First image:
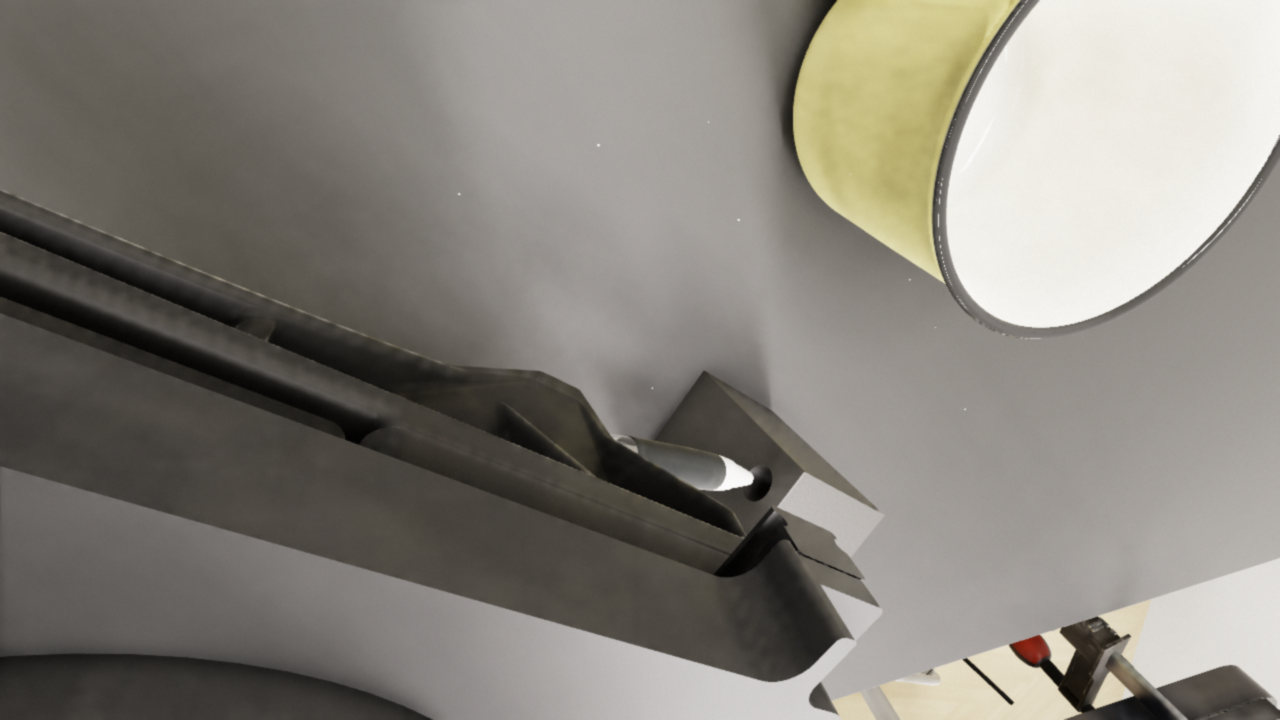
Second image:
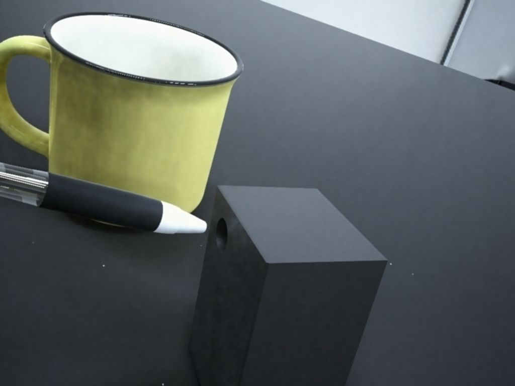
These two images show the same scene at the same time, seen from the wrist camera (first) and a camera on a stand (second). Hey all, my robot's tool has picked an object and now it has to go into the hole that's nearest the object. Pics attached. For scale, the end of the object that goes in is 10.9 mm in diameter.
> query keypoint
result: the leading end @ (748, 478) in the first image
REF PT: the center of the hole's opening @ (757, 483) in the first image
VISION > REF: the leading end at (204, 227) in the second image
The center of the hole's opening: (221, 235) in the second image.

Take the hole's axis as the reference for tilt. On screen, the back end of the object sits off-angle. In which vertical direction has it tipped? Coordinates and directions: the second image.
Up

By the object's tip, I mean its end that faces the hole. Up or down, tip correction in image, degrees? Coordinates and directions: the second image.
Up 11°

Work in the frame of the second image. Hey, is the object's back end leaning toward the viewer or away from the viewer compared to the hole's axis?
Toward

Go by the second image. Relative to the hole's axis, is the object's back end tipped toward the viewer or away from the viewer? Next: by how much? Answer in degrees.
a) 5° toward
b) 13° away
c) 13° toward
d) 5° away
c
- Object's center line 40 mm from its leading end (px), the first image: (661, 462)
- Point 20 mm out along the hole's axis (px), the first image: (712, 460)
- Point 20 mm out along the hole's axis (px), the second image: (164, 235)
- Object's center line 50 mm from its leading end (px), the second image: (56, 192)
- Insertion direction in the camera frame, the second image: [0.92, 0.03, 0.39]
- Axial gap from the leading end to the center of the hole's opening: 6.5 mm
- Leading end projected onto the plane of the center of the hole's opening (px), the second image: (222, 227)
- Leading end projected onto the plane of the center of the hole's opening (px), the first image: (762, 485)
